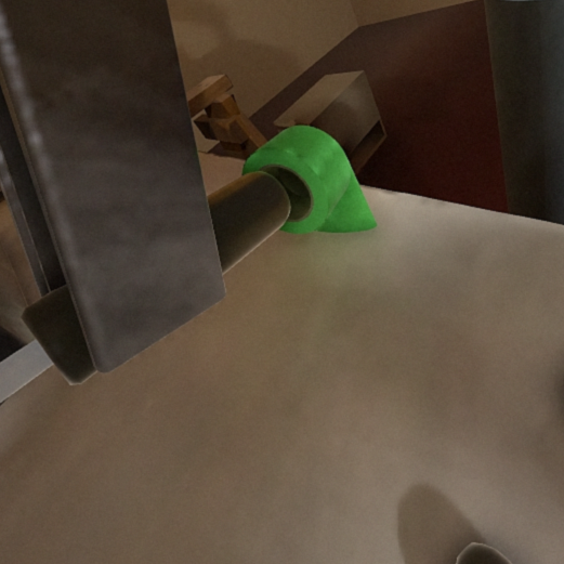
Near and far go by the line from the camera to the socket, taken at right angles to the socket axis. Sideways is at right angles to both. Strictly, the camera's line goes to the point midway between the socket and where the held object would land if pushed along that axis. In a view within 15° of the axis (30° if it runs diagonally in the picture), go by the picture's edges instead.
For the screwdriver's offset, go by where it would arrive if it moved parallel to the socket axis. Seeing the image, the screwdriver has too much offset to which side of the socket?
The left

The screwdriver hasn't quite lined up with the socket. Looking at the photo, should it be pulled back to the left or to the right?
It should be pulled back to the right.

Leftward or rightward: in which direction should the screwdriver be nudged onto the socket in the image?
Rightward

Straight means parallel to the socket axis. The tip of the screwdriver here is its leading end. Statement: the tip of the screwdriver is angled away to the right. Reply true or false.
true

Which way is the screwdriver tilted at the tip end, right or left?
Right
